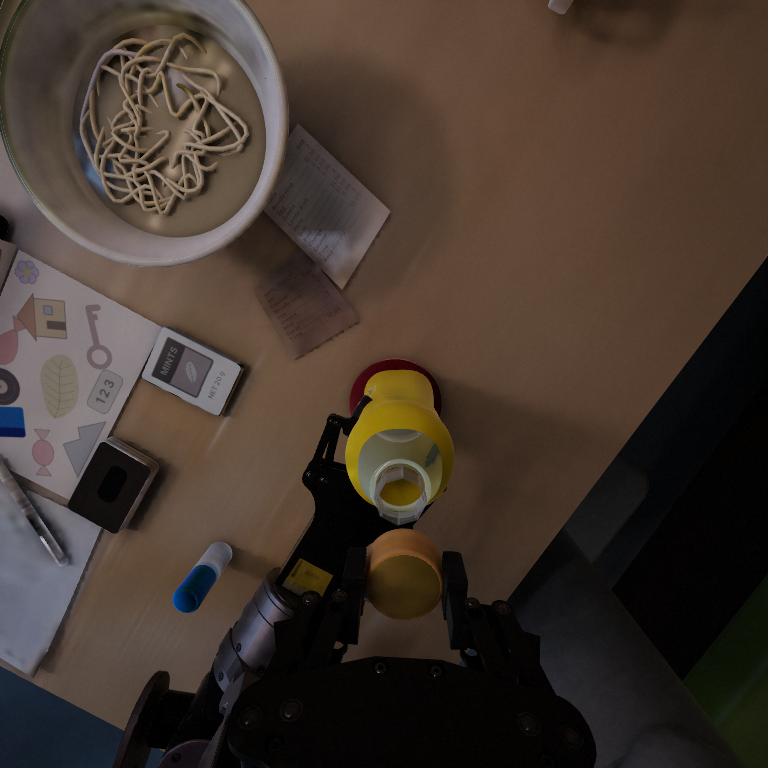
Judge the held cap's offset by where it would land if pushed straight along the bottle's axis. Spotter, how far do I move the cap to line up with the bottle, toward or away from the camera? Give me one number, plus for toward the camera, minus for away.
+12.7 mm
